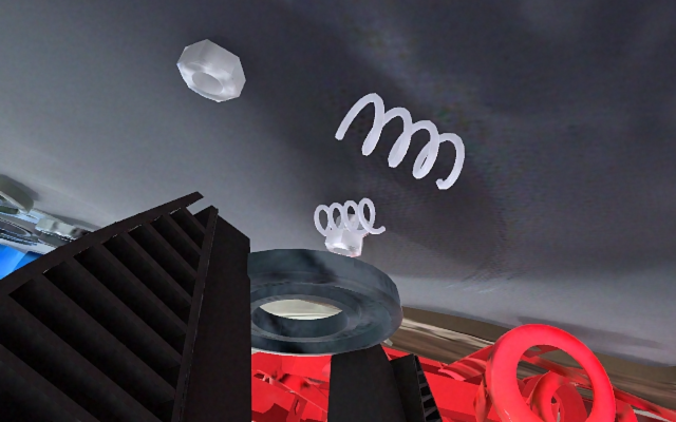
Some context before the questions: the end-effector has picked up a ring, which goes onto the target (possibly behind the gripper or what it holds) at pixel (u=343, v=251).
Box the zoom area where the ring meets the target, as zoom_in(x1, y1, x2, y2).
zoom_in(140, 92, 470, 422)
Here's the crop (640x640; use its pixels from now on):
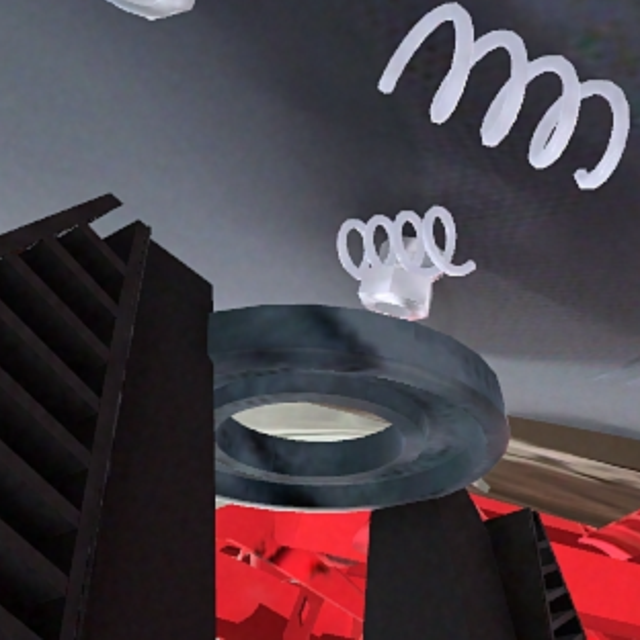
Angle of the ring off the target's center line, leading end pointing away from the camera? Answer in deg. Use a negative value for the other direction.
+17.0
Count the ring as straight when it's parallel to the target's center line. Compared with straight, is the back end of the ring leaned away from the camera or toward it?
Toward the camera
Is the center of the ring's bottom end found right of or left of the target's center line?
left
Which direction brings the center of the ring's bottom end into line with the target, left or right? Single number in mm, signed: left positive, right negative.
-7
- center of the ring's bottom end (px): [313, 405]
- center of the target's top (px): [393, 310]
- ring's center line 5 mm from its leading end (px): [310, 443]
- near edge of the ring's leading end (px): [317, 303]
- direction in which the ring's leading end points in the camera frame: [0.01, -0.78, 0.62]
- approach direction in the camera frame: [0.22, -0.90, 0.38]
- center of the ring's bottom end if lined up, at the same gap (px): [369, 419]
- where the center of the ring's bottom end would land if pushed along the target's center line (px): [341, 296]
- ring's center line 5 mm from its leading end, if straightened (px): [303, 445]
